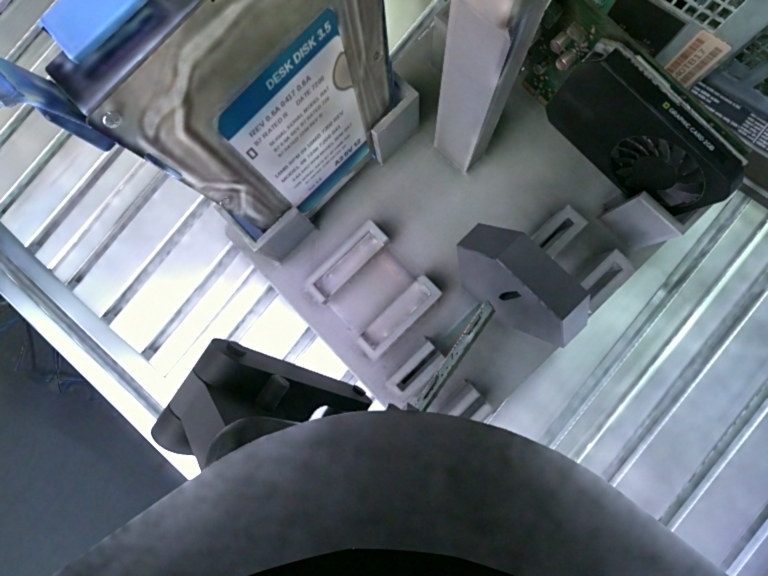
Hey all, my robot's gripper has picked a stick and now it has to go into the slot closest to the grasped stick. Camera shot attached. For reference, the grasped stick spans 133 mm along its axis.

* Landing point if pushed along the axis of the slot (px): (503, 291)
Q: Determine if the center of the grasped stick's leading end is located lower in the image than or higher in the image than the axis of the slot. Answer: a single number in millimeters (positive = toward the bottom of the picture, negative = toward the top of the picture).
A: -3
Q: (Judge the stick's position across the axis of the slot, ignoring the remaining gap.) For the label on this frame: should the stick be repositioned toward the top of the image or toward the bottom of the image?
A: Bottom
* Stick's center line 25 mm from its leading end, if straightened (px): (450, 344)
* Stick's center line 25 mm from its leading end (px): (459, 349)
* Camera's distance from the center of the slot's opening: 16.8 cm
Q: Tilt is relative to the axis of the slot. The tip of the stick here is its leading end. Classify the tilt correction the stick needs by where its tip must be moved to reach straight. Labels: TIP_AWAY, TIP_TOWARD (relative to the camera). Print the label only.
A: TIP_AWAY
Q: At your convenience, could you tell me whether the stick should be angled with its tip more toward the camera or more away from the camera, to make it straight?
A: Away
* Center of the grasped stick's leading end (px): (490, 304)
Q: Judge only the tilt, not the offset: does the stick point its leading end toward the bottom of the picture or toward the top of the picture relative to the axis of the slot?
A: Up
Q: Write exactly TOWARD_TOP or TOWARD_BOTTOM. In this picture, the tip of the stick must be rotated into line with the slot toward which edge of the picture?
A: TOWARD_BOTTOM
